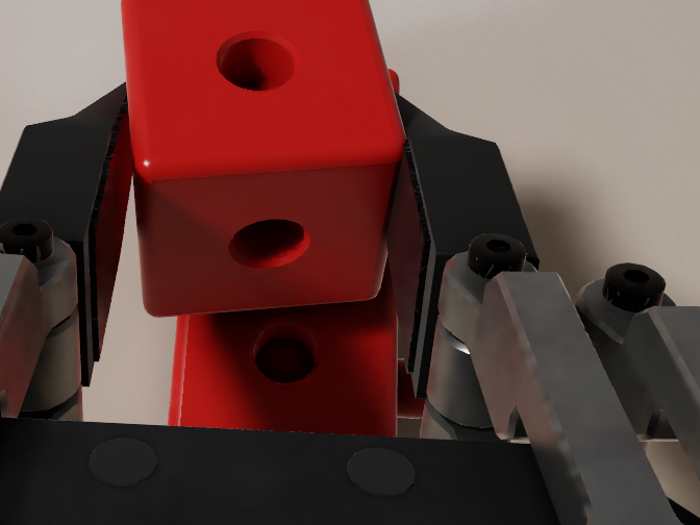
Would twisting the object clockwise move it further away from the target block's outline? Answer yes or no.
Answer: No
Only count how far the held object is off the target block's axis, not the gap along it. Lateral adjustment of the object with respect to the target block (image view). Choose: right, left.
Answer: Right
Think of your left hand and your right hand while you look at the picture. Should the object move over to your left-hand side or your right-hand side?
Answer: It should move over to the right-hand side.
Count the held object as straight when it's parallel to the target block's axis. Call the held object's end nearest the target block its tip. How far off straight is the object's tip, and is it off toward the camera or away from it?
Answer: 14°, toward the camera
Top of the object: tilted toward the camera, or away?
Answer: Away
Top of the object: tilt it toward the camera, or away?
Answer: Toward
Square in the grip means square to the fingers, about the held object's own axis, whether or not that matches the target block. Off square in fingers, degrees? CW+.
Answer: -8°
